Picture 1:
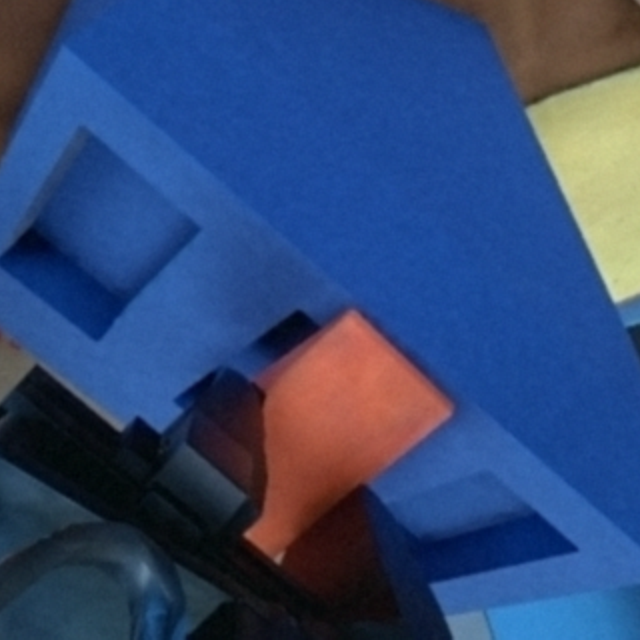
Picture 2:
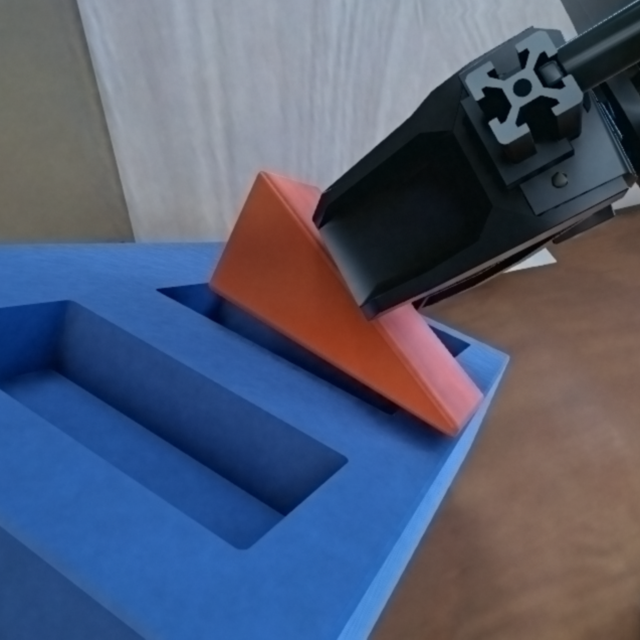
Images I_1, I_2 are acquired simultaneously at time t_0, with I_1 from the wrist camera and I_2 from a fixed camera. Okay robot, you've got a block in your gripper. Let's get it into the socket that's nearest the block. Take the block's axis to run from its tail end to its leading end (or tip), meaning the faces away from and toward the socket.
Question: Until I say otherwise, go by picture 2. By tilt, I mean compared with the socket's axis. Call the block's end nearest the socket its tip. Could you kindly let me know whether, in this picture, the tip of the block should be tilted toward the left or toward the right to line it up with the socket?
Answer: The tip should be tilted toward the right.
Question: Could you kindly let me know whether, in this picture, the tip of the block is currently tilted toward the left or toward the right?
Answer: The tip is tilted toward the left.
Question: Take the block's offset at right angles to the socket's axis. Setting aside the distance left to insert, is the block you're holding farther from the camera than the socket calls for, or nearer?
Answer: Nearer
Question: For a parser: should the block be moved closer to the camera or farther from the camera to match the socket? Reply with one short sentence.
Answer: It should be moved farther from the camera.
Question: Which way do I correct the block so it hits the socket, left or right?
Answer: left
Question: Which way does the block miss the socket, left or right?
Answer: right
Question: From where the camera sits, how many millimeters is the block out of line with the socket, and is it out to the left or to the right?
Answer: 11 mm, to the right
